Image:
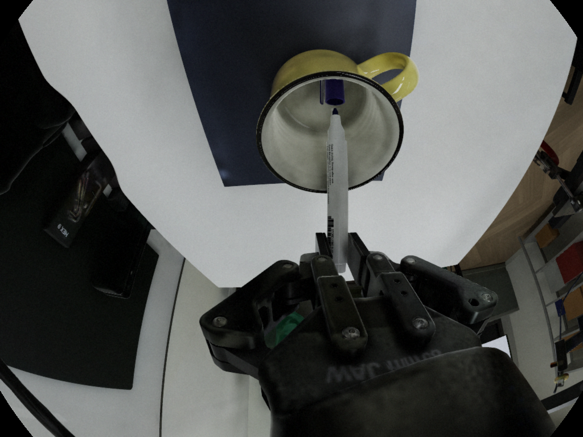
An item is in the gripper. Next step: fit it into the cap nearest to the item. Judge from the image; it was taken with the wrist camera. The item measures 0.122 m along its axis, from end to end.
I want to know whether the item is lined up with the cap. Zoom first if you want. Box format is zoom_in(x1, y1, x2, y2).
zoom_in(280, 70, 380, 170)
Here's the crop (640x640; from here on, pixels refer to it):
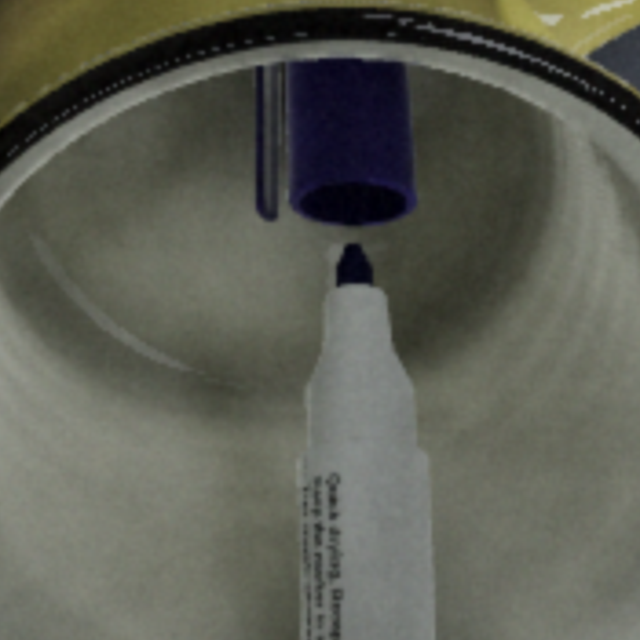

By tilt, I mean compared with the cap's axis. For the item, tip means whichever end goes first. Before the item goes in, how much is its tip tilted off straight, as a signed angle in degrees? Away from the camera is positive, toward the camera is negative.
+6°

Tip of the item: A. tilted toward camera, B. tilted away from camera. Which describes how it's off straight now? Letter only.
B

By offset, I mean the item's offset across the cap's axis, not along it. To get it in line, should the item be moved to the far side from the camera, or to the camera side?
To the far side from the camera, 1.9 mm.

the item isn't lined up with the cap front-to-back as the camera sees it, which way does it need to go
back, away from the camera

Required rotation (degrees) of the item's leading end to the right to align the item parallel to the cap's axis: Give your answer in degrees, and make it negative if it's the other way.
1
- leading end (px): (352, 243)
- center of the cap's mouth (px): (353, 204)
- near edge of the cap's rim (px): (352, 182)
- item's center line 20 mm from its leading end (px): (360, 392)
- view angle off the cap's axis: 67°
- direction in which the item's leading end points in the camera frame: [0.01, -1.00, 0.02]
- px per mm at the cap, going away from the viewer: 3.2
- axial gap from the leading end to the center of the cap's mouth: 6.1 mm
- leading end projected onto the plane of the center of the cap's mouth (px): (350, 198)
